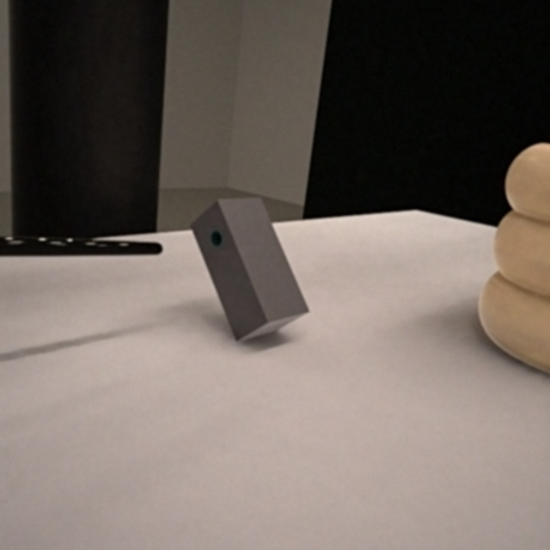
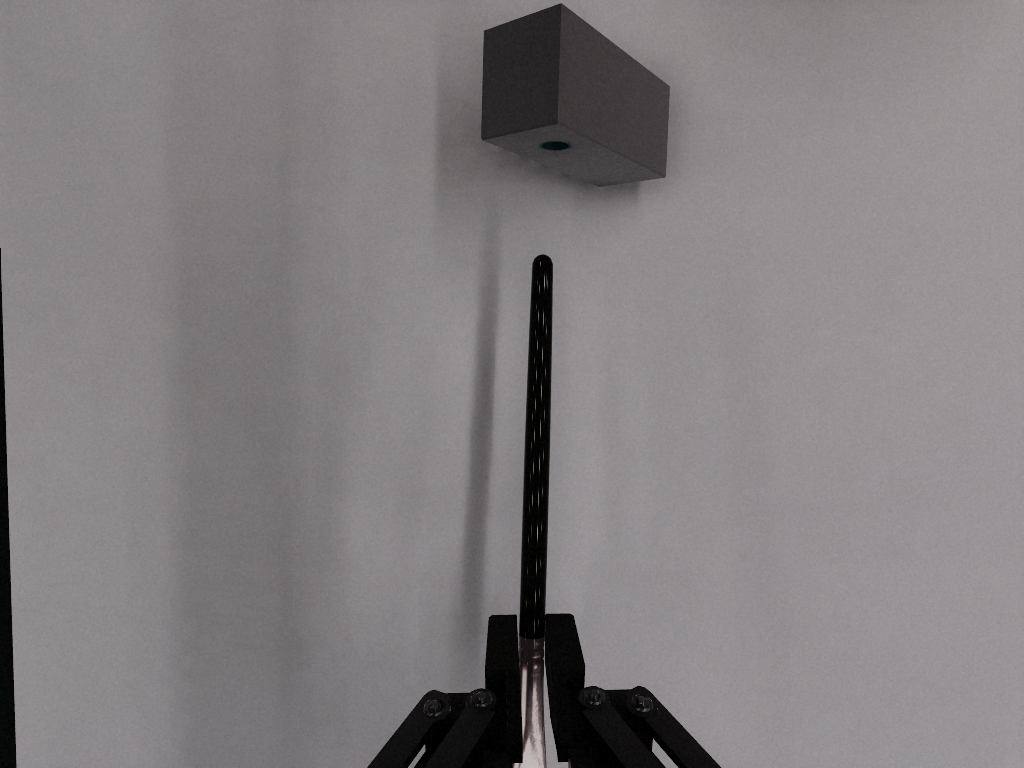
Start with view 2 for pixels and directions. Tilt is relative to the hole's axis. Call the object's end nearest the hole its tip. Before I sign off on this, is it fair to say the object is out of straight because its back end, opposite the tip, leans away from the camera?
No

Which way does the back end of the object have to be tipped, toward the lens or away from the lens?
Away from the lens

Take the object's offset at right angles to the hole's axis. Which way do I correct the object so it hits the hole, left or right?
right

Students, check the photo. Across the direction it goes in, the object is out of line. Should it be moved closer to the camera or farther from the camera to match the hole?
Closer
